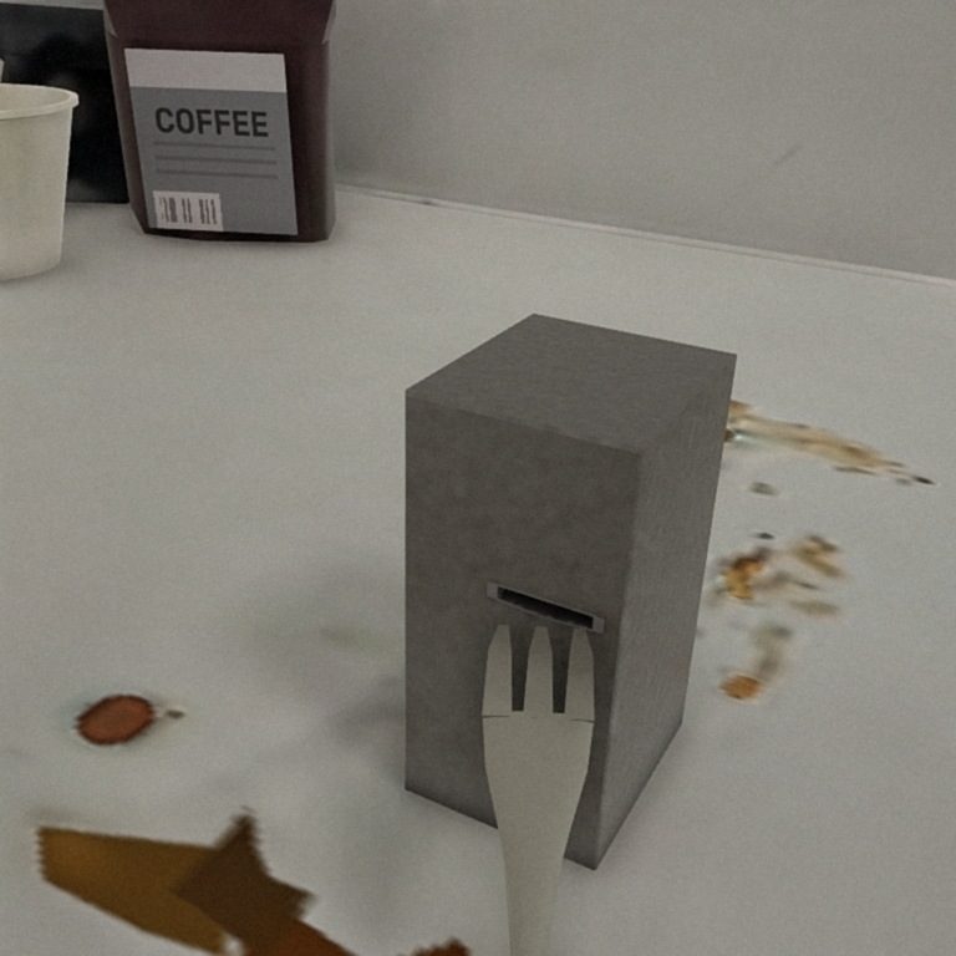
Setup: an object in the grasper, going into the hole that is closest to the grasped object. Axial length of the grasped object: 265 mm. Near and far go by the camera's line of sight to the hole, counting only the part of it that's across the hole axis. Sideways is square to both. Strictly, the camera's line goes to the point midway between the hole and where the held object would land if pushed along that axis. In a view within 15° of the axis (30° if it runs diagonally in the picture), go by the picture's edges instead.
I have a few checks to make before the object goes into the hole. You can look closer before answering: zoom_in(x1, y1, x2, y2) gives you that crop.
zoom_in(240, 436, 760, 956)
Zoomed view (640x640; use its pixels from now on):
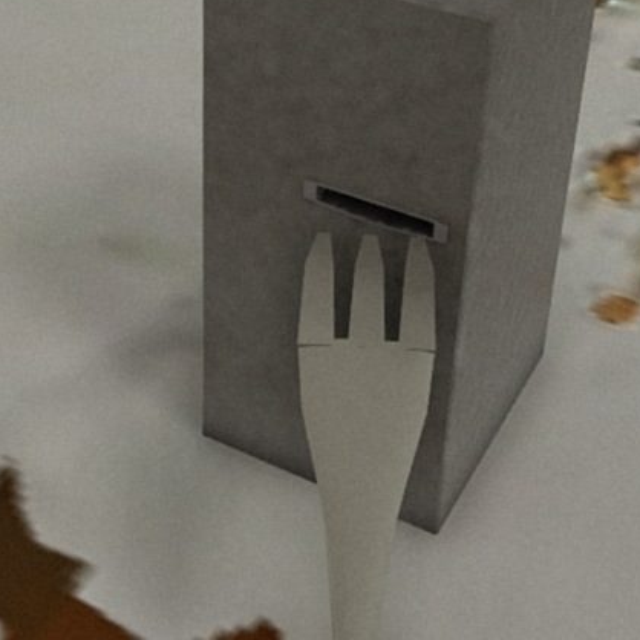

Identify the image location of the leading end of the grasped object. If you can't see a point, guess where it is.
(370, 238)

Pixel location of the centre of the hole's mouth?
(373, 212)

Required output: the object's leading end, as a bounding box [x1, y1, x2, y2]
[314, 232, 426, 245]

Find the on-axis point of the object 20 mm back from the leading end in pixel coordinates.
(365, 371)

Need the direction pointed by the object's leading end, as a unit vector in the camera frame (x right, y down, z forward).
[0.07, -0.63, 0.77]

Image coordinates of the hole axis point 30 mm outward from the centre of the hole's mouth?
(253, 345)

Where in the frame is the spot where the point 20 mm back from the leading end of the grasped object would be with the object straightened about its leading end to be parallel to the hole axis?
(291, 327)

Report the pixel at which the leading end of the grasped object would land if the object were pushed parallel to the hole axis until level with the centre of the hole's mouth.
(387, 219)
